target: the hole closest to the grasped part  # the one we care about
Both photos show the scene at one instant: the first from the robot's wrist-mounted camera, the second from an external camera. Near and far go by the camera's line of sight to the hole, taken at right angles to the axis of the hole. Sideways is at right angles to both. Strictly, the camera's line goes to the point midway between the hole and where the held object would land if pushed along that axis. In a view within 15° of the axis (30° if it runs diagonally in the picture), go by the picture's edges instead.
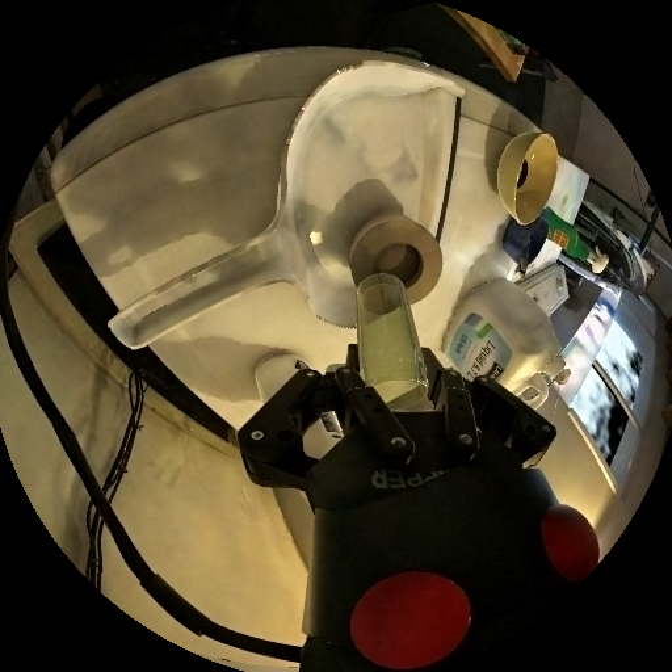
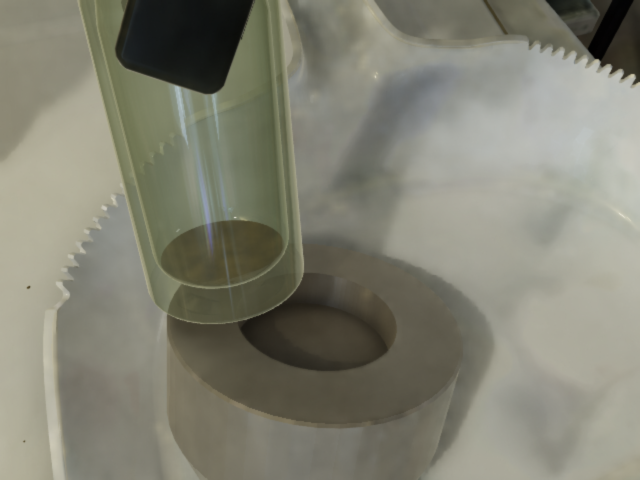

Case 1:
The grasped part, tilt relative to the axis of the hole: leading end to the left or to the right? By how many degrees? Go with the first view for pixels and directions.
Right, 5°

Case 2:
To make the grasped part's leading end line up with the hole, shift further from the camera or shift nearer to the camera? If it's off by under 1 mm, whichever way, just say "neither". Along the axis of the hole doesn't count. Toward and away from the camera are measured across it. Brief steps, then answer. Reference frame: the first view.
The first view: leading end at (380, 293), hole at (398, 267)
The second view: leading end at (227, 278), hole at (317, 316)
Let g be the gap along the axis, d the offset away from the first view's camera, and s the offset to the right in the first view
s ≈ -22.9 mm
In the first view it looks 13.3 mm out along the axis: 0.41 g + 0.9 d + 0.12 s = 13.3
In the second view it looks 7.3 mm out along the axis: 0.81 g - 0.41 d - 0.43 s = 7.3
Solving: g = 4.8 mm, d = 15.7 mm
Answer: Nearer

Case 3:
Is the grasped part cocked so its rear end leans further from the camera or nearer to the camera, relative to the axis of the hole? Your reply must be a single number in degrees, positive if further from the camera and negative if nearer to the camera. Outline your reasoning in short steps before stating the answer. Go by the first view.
Leading end at (380, 293)
50 mm back along its center line: (387, 334)
If it were straight, that would be at (389, 325)
The difference has a component of 8.5 px further from the camera
At about 1.09 px/mm, that's 8.5 / 1.09 = 7.8 mm
Its rear end leans asin(7.8 / 50) = 9° that way, so its leading end points nearer to the camera
Answer: 9
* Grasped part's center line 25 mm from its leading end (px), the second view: (215, 202)
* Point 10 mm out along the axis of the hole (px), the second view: (321, 287)
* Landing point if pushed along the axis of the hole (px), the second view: (226, 292)
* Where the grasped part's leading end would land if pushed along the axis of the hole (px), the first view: (380, 290)

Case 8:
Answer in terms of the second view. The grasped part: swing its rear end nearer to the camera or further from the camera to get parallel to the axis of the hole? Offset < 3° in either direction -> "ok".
ok

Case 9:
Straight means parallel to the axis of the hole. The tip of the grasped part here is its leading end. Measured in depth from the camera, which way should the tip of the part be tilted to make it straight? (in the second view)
Toward the camera

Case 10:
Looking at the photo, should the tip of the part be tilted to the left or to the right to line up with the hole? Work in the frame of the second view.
To the left.

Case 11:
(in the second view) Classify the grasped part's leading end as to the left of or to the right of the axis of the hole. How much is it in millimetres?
Left, 26.5 mm

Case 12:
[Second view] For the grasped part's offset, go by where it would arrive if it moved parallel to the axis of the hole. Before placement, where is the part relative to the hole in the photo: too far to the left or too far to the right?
It's too far to the left.
